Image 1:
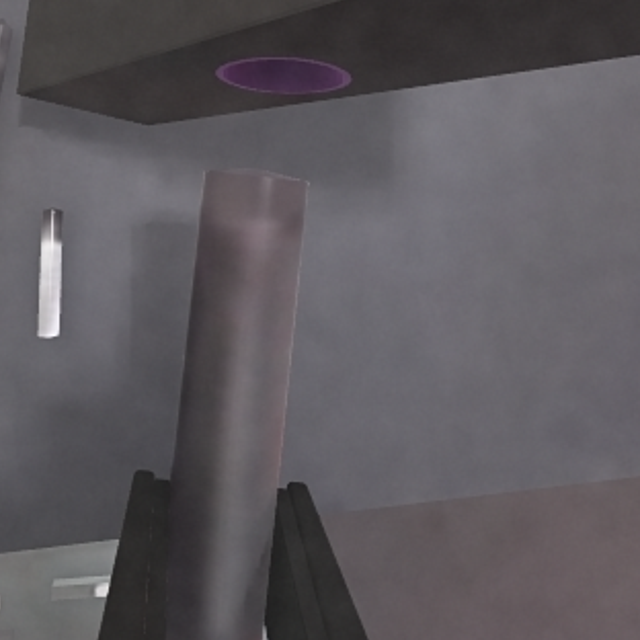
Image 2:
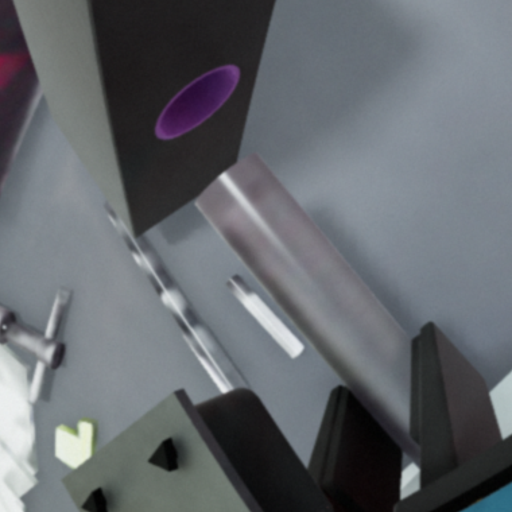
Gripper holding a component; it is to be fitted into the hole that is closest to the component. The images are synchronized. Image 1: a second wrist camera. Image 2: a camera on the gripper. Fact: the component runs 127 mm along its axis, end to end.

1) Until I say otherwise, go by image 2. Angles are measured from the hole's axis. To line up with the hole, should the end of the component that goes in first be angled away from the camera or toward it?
away
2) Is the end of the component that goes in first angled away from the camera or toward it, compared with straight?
toward
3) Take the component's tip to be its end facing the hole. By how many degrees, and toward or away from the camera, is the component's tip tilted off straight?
6.4 degrees, toward the camera.
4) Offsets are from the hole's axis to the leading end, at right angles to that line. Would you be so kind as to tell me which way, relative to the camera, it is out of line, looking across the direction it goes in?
Toward the camera
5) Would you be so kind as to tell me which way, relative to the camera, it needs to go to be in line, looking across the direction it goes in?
Away from the camera
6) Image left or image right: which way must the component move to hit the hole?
Image right
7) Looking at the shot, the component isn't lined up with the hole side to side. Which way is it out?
Left
